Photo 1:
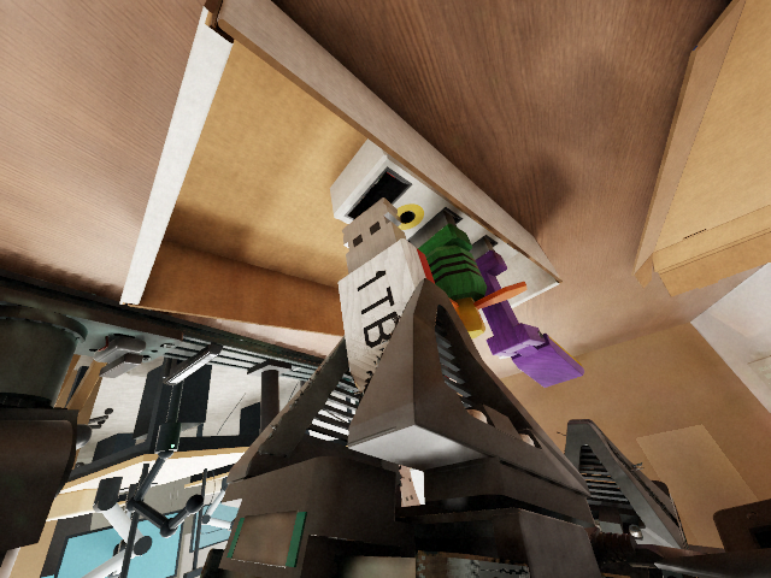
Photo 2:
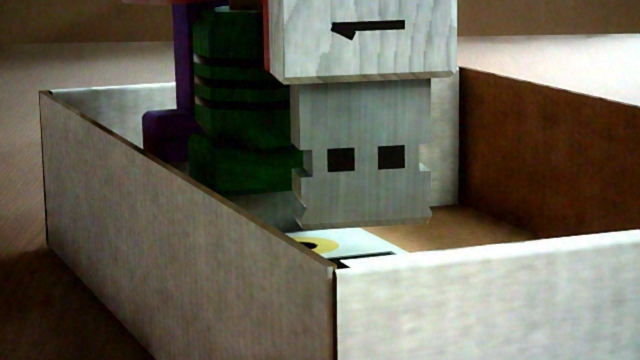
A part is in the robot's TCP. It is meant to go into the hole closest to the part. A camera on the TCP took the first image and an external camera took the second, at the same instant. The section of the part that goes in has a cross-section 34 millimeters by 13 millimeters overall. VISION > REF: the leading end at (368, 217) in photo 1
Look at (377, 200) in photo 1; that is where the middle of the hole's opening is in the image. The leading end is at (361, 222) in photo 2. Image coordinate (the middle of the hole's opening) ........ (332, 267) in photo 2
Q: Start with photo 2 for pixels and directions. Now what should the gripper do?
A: Roll the part 10° counterclockwise, as seen from its rear end. Move the part 7.7 mm left and 2.2 mm farther from the camera. Then guide it straight in.

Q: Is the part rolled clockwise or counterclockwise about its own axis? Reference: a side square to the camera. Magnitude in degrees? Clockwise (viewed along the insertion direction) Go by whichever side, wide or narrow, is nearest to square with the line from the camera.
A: 12° counterclockwise

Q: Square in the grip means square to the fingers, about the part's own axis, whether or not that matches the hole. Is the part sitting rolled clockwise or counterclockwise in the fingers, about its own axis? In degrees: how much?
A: 10° clockwise
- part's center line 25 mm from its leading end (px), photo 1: (375, 248)
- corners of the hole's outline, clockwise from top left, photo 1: (387, 170), (408, 185), (369, 225), (347, 215)
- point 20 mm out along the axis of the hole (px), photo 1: (383, 223)
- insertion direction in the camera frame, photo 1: [-0.20, -0.83, 0.52]
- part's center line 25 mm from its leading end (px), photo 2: (360, 127)
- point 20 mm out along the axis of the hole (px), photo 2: (331, 192)
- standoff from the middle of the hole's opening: 12.3 mm
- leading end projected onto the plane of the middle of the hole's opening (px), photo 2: (362, 269)
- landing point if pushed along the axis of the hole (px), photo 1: (365, 204)

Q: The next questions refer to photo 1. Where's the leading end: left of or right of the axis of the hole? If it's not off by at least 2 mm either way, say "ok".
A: left

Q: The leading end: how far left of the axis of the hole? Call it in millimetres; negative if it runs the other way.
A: 8.0
